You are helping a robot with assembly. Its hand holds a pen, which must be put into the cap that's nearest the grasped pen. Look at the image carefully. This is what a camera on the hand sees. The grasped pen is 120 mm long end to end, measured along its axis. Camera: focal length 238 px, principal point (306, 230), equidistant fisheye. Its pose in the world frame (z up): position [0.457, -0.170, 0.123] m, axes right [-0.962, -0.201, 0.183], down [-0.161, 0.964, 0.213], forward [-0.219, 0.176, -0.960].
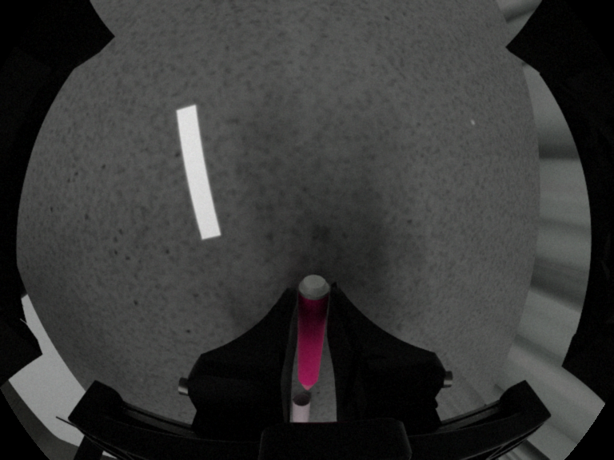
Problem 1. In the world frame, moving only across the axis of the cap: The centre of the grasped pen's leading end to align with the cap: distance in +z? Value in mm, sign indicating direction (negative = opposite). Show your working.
Move right ≈ -4.4 mm, along [-0.96, -0.16, 0.21]
Move away from the camera ≈ 5.0 mm, along [-0.21, -0.03, -0.98]
z: -4.4 × 0.21 + 5.0 × -0.98 = -5.8 mm
Final answer: -5.8
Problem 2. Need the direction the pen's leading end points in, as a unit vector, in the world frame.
[-0.22, 0.94, -0.25]
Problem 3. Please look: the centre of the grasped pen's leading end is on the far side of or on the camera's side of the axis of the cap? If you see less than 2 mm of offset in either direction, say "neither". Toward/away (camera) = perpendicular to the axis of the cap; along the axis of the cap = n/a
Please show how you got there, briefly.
Leading end at (307, 388), cap at (301, 399)
Gap along the axis ≈ 23.1 mm
Pushed straight in, it lands at (306, 404)
Its miss has a component of 4.1 px towards the camera
Scale that way ≈ 0.82 px/mm
Offset = 4.1 / 0.82 = 5.0 mm
Final answer: Camera's side
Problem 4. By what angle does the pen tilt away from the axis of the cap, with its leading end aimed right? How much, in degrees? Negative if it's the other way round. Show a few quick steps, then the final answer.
Leading end at (307, 388)
50 mm back along its center line: (309, 359)
If it were straight, that would be at (309, 345)
The difference has a component of 0.1 px left
At about 1.44 px/mm, that's 0.1 / 1.44 = 0.1 mm
Its back end leans asin(0.1 / 50) = 0° that way
Final answer: 0
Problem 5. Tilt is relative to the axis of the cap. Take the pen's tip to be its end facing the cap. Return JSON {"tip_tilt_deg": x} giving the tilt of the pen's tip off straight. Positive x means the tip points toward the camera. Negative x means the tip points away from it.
{"tip_tilt_deg": -15}
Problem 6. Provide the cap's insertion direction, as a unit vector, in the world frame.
[-0.17, 0.99, 0.00]
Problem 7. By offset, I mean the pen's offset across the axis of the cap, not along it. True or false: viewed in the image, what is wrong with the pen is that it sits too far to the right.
True
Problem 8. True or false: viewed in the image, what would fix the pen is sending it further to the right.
False
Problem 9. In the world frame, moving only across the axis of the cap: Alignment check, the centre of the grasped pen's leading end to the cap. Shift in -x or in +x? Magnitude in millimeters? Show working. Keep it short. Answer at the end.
Move right ≈ -4.4 mm, along [-0.96, -0.16, 0.21]
Move away from the camera ≈ 5.0 mm, along [-0.21, -0.03, -0.98]
x: -4.4 × -0.96 + 5.0 × -0.21 = 3.2 mm
Final answer: 3.2 mm +x
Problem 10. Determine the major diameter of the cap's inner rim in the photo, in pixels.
16
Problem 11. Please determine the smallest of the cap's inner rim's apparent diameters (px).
12
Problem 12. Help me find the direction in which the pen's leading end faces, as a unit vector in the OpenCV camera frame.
[-0.03, 0.89, 0.45]
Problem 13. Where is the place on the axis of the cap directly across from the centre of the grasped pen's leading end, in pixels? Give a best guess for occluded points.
(302, 384)
